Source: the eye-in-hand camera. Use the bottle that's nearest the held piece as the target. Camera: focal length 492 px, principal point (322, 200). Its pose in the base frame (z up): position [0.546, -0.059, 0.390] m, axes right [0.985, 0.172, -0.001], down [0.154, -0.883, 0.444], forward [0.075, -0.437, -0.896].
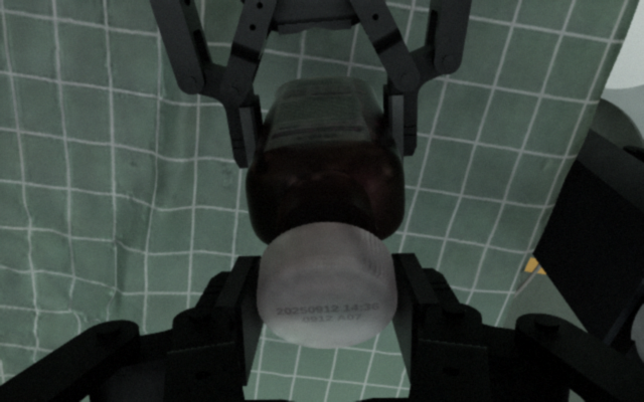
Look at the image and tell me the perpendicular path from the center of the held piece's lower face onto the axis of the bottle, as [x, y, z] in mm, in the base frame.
[-0.5, 2.8, 0.0]

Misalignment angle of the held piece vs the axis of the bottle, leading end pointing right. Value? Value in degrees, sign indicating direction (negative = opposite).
0

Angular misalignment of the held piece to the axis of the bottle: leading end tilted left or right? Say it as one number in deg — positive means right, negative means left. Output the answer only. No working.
0

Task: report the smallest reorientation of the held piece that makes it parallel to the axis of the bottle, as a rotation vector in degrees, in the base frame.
[-14, -3, 0]

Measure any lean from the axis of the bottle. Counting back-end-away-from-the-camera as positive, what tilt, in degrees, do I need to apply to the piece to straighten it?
-14 degrees

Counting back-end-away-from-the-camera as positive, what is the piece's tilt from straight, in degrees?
14 degrees

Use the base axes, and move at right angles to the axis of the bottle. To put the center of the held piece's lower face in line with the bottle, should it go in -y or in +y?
+y

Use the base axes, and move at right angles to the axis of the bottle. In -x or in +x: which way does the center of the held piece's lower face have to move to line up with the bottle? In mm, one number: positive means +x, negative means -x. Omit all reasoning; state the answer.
-0.5

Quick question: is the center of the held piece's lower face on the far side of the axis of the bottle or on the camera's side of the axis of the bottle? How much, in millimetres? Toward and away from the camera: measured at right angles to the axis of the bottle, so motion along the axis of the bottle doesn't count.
far side, 2.9 mm

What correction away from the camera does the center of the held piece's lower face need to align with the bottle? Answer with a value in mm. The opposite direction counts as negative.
-2.9
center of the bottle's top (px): (326, 246)
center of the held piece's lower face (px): (326, 269)
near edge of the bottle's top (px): (325, 198)
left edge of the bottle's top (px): (273, 246)
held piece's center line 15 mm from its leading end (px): (327, 309)
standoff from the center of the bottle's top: 9.3 mm
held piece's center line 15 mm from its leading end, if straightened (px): (326, 299)
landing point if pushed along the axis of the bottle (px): (326, 253)
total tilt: 14 degrees
